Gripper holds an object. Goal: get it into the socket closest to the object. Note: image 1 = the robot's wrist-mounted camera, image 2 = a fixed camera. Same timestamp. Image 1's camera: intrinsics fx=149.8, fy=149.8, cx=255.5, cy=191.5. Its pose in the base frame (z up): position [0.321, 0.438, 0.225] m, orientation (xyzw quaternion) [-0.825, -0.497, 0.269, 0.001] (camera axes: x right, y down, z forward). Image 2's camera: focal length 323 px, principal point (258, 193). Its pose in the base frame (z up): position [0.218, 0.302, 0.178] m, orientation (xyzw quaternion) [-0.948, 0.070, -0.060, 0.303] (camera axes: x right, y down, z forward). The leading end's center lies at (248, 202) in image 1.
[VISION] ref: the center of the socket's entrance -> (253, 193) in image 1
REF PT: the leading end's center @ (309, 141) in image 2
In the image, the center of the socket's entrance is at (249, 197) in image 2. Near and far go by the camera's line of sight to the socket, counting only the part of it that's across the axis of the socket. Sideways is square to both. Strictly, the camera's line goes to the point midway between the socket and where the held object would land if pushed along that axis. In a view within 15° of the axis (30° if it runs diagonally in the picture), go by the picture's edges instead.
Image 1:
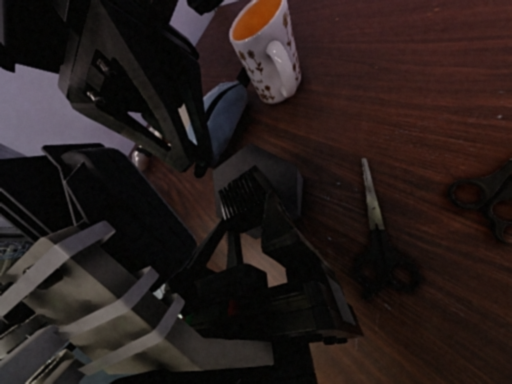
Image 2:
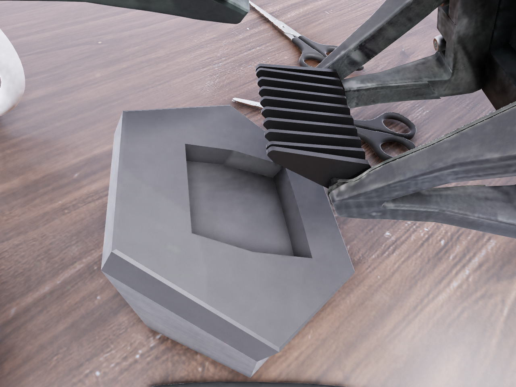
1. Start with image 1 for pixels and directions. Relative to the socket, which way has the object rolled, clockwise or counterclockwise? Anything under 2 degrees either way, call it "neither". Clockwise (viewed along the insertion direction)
clockwise

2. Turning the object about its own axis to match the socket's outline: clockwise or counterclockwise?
counterclockwise

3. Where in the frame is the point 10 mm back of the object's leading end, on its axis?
(245, 206)

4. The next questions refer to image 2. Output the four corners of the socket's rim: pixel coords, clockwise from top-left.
(184, 135), (285, 165), (313, 258), (192, 245)

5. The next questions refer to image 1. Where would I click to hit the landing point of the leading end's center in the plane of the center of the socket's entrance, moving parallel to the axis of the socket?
(256, 195)

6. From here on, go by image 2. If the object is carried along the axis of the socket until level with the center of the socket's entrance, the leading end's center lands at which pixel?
(256, 195)

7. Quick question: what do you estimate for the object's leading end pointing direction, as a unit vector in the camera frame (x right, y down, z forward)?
[-0.65, 0.46, 0.60]

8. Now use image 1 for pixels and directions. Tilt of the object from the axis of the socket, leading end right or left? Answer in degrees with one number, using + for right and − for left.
0

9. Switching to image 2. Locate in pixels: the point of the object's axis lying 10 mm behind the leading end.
(330, 125)

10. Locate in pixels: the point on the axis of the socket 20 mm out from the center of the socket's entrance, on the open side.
(274, 169)

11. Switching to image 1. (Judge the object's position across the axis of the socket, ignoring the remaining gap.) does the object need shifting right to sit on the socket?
no

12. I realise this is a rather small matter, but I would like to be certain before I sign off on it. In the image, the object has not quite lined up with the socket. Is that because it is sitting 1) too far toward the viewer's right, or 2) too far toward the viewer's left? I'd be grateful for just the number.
1

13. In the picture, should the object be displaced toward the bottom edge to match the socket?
No

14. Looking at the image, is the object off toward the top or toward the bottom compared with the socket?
It's off toward the bottom of the image.

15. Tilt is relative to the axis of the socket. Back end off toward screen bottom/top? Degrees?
Toward screen bottom, 9°

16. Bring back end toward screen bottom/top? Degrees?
Toward screen top, 9°

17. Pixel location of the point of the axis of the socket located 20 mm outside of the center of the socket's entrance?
(249, 196)

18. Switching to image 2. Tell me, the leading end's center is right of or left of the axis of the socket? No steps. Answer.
right

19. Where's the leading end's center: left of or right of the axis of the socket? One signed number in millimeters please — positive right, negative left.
2.1
